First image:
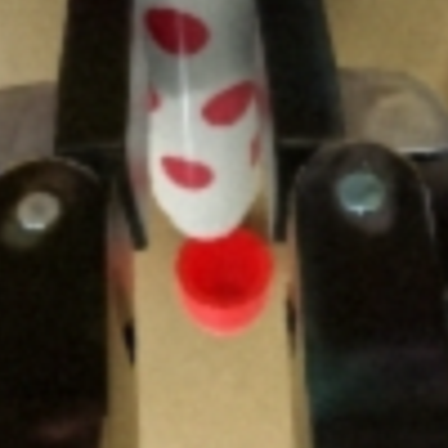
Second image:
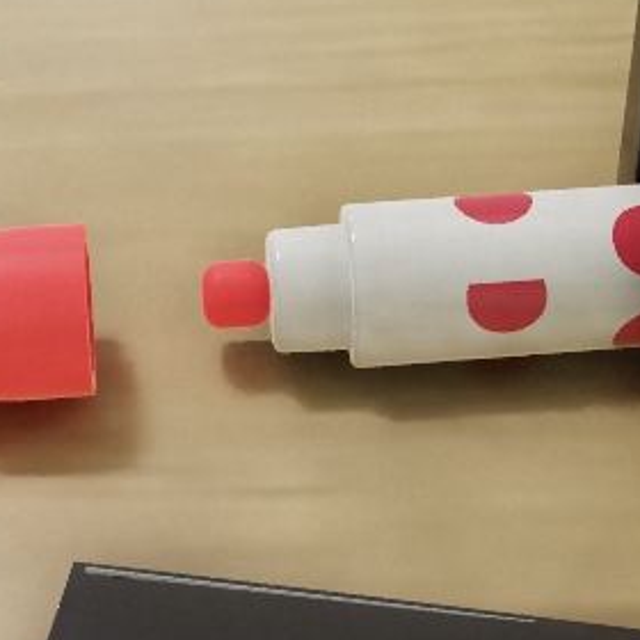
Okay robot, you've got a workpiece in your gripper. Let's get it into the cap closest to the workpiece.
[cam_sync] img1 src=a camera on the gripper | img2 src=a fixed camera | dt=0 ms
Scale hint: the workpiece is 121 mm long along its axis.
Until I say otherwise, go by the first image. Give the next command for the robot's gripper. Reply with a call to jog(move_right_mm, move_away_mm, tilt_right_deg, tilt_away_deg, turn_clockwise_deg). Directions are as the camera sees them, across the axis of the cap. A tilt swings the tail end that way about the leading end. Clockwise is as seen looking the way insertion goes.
jog(2.5, -1.8, 0, 0, 0)
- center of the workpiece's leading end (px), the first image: (208, 227)
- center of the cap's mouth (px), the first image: (224, 265)
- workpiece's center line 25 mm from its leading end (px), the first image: (204, 148)
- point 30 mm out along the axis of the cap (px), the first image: (221, 179)
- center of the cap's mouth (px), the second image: (89, 308)
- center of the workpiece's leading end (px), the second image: (202, 296)
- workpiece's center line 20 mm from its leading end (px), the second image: (394, 282)
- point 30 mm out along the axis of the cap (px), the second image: (384, 288)
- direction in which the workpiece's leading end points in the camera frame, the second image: [-0.99, 0.06, -0.09]
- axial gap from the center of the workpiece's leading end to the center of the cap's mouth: 0.0114 m
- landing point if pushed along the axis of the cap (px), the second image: (90, 304)
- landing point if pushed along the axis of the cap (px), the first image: (210, 257)
